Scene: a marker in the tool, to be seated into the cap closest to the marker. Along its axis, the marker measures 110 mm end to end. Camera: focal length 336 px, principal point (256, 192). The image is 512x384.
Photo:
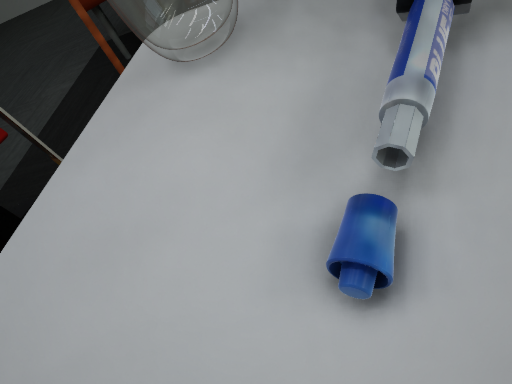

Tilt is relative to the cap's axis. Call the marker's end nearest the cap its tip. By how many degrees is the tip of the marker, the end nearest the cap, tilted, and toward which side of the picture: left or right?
3° to the left
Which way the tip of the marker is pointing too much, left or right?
It points too much to the left.
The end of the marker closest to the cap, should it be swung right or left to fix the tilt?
It should be swung right.
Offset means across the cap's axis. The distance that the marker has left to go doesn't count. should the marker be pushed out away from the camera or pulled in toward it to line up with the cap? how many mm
pushed out away from the camera, 10 mm
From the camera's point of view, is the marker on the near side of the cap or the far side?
The near side.
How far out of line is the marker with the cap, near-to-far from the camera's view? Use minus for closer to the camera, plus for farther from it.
-10 mm
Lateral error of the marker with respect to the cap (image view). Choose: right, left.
Right
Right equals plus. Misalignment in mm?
3 mm
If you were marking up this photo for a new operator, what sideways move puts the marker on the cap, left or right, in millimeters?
Left, 3 mm
